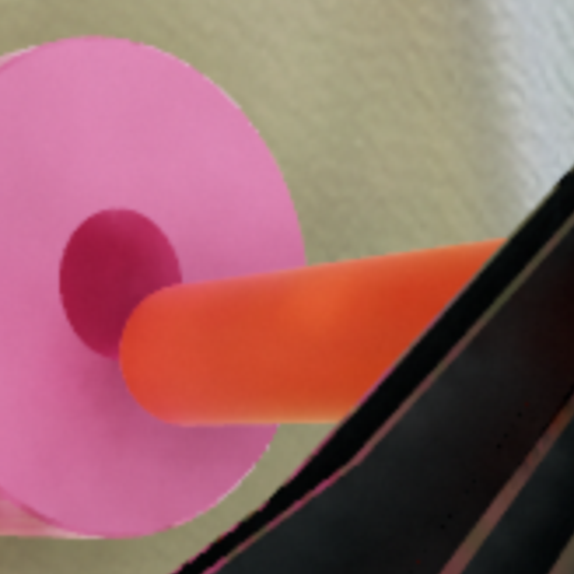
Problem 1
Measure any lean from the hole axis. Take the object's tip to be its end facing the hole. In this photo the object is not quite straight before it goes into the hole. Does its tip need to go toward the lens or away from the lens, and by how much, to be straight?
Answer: Toward the lens, 14.4°
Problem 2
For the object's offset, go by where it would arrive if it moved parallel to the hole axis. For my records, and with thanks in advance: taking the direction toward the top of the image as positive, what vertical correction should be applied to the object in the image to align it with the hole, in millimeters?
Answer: +7.0 mm
